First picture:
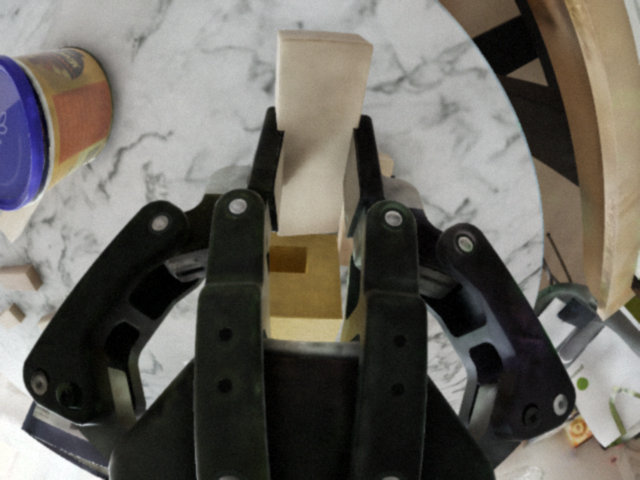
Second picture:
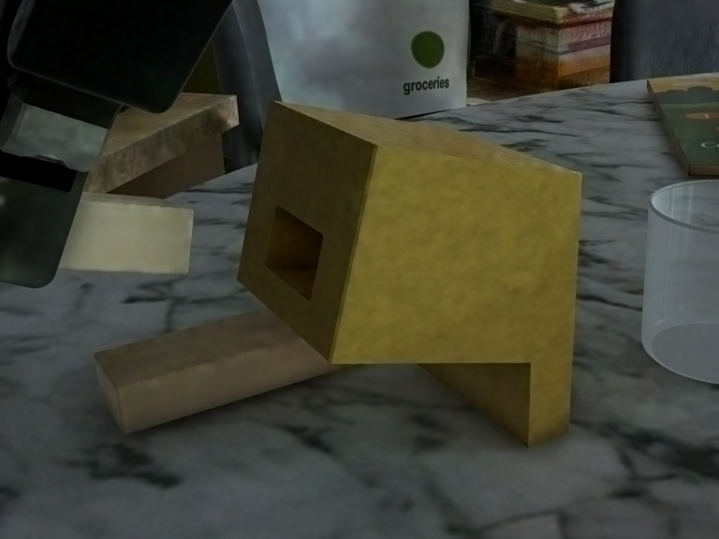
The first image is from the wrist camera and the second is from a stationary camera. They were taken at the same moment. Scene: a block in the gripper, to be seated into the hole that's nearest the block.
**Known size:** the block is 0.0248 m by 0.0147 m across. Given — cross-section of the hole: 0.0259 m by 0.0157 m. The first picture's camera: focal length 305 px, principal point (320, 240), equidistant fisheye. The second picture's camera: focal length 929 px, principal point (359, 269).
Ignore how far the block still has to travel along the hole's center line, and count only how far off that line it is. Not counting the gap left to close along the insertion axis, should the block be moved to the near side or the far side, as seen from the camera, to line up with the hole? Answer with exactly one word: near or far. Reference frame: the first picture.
near

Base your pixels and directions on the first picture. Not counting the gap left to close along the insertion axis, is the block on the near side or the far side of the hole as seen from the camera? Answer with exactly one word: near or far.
far

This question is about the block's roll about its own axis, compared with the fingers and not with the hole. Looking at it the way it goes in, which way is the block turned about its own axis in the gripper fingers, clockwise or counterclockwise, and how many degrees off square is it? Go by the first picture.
10° counterclockwise

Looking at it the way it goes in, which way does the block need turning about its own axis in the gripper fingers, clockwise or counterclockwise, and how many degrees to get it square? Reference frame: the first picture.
10° clockwise

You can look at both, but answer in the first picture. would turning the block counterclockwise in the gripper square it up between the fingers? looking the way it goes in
no

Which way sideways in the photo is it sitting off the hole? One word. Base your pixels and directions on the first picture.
right

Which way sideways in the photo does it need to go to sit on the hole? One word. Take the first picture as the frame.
left

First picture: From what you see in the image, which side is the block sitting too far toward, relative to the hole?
The right

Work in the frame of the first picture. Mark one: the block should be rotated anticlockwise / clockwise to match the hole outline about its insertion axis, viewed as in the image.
clockwise
